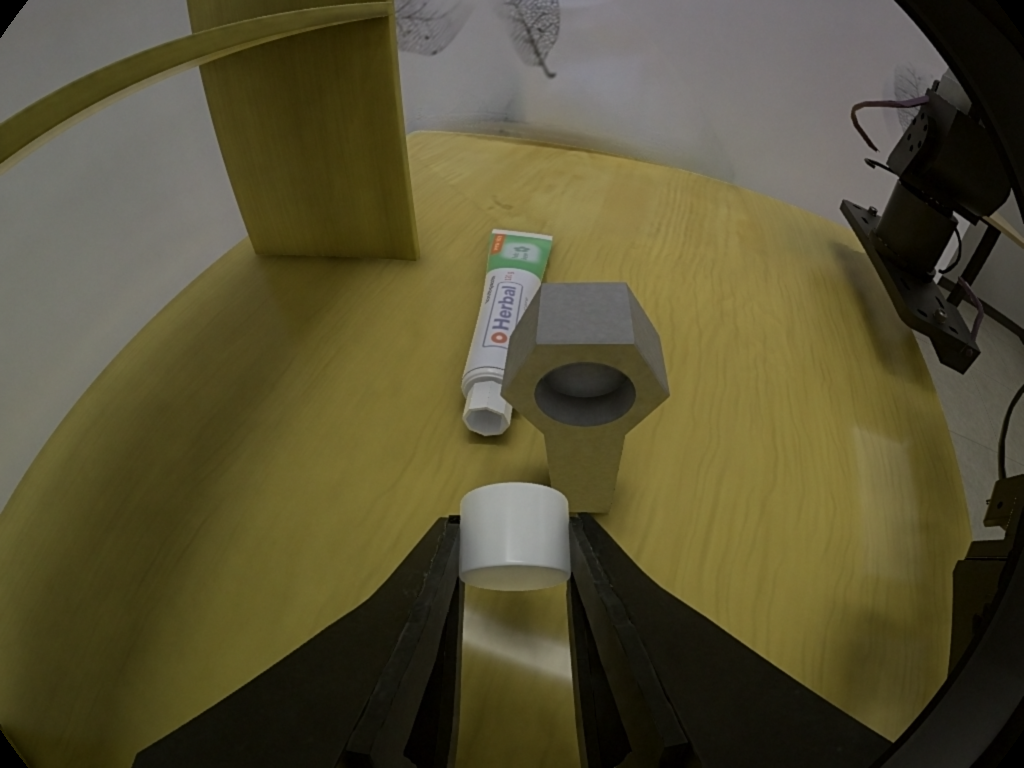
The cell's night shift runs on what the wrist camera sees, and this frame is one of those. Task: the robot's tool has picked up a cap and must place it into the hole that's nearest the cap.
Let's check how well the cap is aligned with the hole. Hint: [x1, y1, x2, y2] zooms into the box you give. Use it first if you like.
[310, 250, 710, 650]
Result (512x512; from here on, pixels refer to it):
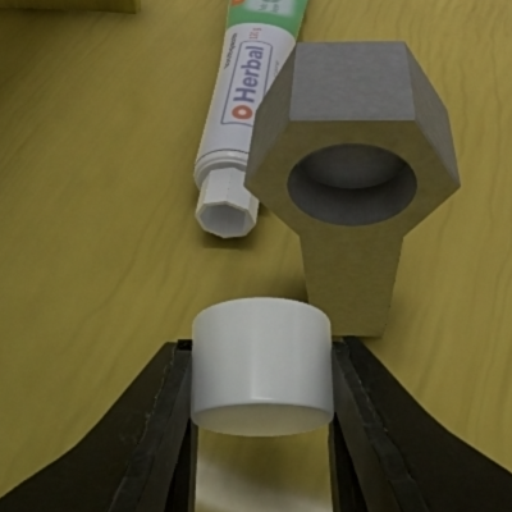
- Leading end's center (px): x=261, y=327
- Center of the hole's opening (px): x=352, y=188
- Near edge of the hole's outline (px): x=358, y=143
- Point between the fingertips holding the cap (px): x=261, y=366
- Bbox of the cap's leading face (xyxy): [192, 296, 330, 351]
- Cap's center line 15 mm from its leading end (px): x=261, y=404
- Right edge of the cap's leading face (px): x=330, y=324
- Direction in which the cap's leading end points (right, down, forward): [0.00, -0.76, 0.65]
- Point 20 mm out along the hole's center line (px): x=351, y=273
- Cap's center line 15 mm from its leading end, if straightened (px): x=252, y=404
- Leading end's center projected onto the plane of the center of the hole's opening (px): x=276, y=201
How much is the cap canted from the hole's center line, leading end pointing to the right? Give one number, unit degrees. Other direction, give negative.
-6
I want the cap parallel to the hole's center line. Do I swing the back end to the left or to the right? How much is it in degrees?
Left, 6 degrees
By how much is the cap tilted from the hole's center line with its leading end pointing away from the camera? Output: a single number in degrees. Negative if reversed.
0
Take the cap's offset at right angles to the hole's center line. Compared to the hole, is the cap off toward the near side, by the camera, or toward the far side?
Toward the far side, 6 mm.
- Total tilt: 6 degrees
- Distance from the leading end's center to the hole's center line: 0.017 m
